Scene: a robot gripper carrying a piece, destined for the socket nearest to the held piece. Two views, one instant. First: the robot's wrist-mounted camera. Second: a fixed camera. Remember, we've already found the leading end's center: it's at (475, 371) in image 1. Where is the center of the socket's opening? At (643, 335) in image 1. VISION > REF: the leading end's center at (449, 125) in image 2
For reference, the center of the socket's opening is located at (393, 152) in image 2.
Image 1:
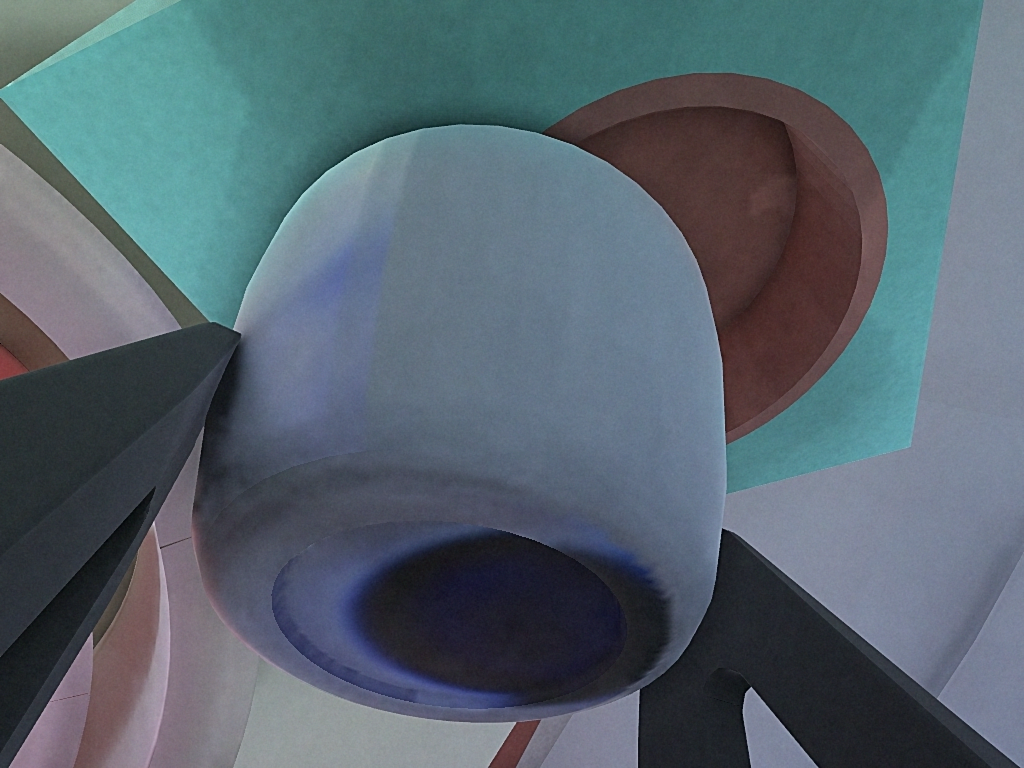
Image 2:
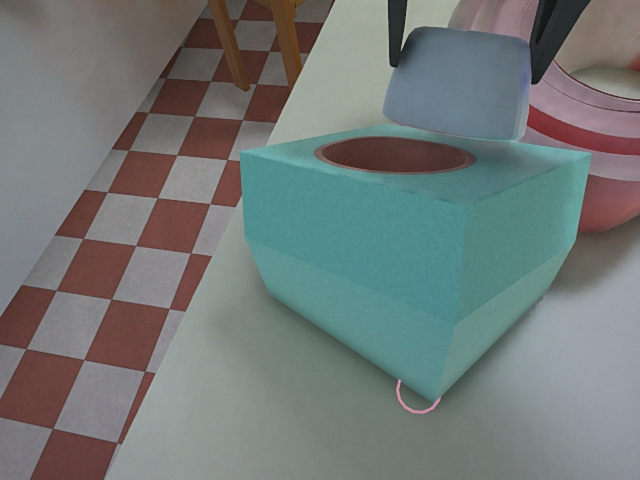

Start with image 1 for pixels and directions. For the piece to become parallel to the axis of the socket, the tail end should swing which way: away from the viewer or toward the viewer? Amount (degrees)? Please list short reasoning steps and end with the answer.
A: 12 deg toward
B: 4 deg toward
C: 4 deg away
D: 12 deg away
Leading end at (475, 371)
30 mm back along its center line: (449, 558)
If it were straight, that would be at (483, 564)
The difference has a component of 10.3 px toward the viewer
At about 5.26 px/mm, that's 10.3 / 5.26 = 2.0 mm
Its tail end leans asin(2.0 / 30) = 4° that way, so its leading end points away from the viewer
Final answer: C
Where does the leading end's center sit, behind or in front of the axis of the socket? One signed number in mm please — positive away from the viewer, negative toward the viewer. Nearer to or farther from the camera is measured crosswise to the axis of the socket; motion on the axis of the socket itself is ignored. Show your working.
Image 1: leading end at (475, 371), socket at (643, 335)
Image 2: leading end at (449, 125), socket at (393, 152)
Let g be the gap along the axis, d the offset away from image 1's camera, and s the offset to the right in image 1
s ≈ -25.6 mm
In image 1 it looks -3.1 mm out along the axis: 0.68 g + 0.72 d + 0.14 s = -3.1
In image 2 it looks 12.5 mm out along the axis: 0.98 g + 0.15 d - 0.15 s = 12.5
Solving: g = 10.2 mm, d = -9.0 mm
Final answer: -9.0
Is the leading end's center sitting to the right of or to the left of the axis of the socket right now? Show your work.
Leading end at (475, 371), socket at (643, 335)
Gap along the axis ≈ 10.3 mm
Pushed straight in, it lands at (473, 326)
Its miss has a component of 164.1 px to the left
Scale that way ≈ 6.42 px/mm
Offset = 164.1 / 6.42 = 25.6 mm
Final answer: Left
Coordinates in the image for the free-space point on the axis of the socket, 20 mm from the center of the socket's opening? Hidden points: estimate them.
(676, 429)
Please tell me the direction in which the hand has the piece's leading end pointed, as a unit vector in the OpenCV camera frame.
[0.05, -0.67, 0.75]
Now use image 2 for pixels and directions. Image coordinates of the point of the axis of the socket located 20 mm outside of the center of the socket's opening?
(395, 105)
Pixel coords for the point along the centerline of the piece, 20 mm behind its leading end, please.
(459, 79)
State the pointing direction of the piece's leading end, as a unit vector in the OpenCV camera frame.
[-0.12, 0.93, 0.36]
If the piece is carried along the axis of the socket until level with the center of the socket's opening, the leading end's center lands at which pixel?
(447, 148)
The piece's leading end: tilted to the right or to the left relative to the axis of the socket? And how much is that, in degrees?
7 deg left
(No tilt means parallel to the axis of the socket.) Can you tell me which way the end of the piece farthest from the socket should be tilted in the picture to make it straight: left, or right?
Left
